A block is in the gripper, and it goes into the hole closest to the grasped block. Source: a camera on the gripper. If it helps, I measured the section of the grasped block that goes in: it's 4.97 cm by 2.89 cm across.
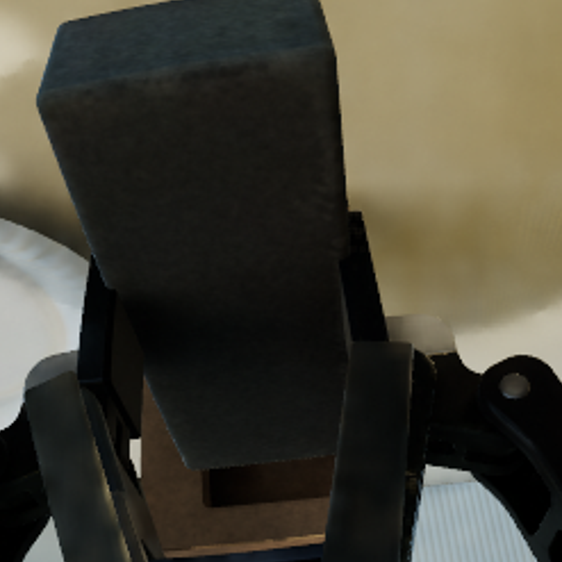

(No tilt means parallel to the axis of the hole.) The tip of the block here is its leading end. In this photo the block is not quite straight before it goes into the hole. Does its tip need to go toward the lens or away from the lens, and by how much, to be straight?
Away from the lens, 3°
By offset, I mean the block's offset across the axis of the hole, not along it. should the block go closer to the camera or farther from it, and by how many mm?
farther from the camera, 2.3 mm
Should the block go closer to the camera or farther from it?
Farther
